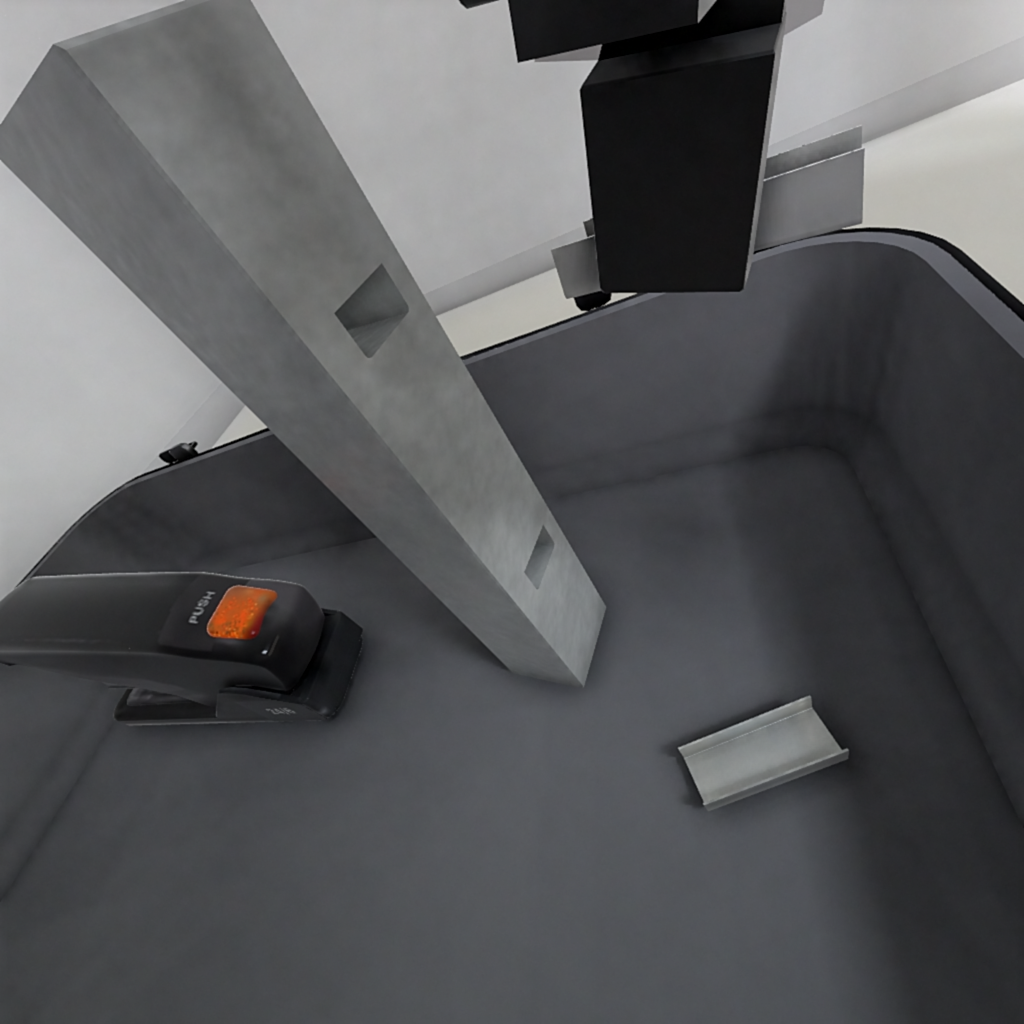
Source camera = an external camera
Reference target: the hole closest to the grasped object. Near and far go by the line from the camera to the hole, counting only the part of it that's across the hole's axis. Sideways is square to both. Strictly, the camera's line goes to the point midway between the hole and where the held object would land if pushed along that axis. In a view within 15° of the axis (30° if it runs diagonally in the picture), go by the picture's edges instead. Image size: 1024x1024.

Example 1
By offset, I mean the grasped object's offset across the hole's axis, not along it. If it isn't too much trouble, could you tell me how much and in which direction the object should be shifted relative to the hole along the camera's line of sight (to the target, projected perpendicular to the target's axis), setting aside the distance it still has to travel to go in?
6.9 mm toward the camera
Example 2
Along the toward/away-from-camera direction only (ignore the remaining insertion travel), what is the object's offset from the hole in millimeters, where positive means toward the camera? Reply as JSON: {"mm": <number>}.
{"mm": -6.9}
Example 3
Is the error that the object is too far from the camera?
Yes
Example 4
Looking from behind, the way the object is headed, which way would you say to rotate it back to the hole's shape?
Counterclockwise.
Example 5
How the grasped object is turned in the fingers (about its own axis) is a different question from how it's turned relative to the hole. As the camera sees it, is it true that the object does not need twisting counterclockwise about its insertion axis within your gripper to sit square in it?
No
